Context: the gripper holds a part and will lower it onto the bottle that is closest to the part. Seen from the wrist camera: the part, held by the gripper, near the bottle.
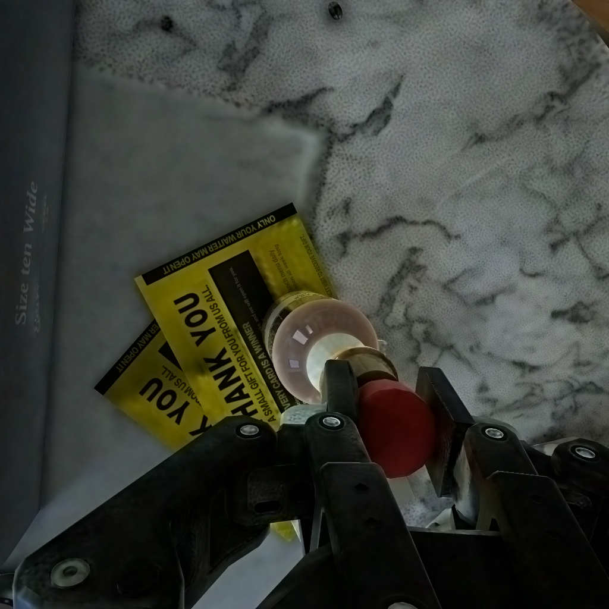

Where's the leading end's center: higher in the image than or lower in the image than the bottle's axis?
lower
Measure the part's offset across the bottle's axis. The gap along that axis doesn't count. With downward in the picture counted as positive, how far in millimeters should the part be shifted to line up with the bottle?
-4.4 mm
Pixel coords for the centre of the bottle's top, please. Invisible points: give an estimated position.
(375, 400)
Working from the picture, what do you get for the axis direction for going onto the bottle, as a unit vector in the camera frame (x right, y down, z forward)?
[-0.14, -0.07, 0.99]
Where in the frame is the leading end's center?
(383, 419)
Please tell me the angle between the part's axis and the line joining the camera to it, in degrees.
18
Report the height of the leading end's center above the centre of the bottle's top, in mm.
5.1
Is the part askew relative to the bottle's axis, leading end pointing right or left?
right
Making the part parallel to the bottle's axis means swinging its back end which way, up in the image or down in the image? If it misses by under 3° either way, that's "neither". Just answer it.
neither
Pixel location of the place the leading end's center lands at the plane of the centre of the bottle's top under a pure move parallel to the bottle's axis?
(378, 414)
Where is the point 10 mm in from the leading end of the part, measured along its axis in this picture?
(389, 429)
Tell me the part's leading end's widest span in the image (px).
81
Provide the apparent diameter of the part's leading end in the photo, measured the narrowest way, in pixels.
78
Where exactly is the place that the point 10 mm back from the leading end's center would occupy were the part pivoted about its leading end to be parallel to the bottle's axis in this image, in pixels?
(393, 429)
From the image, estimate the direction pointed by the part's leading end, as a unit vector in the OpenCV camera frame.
[-0.03, -0.06, 1.00]
